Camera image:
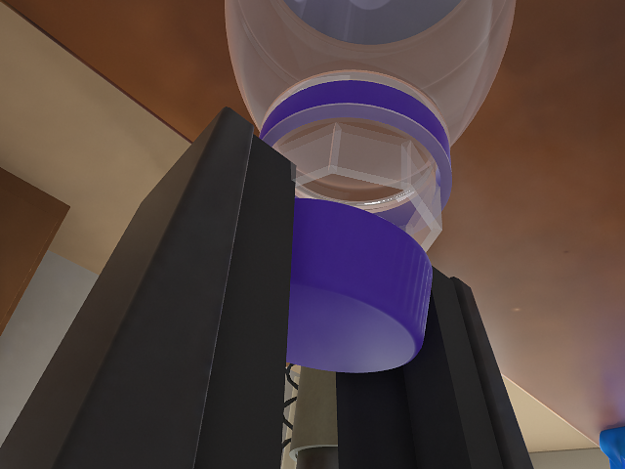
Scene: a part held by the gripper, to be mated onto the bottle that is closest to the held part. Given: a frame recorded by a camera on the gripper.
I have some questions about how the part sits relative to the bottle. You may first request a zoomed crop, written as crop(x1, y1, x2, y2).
crop(150, 100, 490, 440)
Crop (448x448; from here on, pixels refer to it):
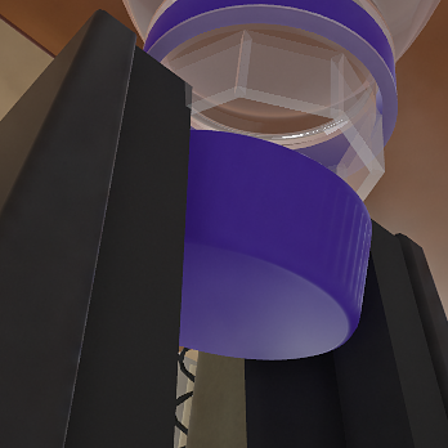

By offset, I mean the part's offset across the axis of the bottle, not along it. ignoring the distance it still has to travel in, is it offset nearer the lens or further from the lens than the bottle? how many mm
further from the lens, 6 mm

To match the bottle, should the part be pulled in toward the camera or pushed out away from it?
Pulled in

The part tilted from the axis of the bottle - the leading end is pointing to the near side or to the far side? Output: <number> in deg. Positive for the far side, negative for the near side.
-3

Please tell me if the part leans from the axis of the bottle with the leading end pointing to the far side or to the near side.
Near side
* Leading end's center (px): [229, 216]
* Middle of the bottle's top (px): [256, 174]
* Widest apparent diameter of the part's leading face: 281 px
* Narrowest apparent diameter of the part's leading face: 142 px
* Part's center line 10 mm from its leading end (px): [212, 293]
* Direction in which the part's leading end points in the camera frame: [0.20, -0.82, 0.54]
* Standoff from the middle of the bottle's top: 2 mm
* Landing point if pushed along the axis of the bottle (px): [230, 204]
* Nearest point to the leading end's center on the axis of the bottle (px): [255, 186]
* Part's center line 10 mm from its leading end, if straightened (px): [220, 292]
